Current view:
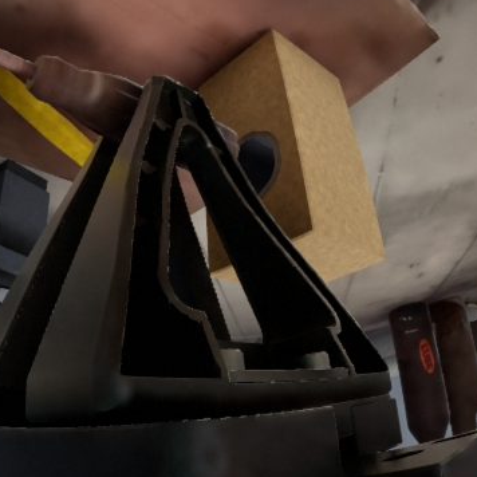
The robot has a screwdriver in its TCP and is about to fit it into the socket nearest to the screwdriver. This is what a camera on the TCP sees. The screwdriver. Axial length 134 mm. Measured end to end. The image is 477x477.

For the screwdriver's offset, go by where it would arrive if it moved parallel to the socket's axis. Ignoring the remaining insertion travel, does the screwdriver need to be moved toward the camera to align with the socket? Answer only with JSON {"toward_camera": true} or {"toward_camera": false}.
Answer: {"toward_camera": false}
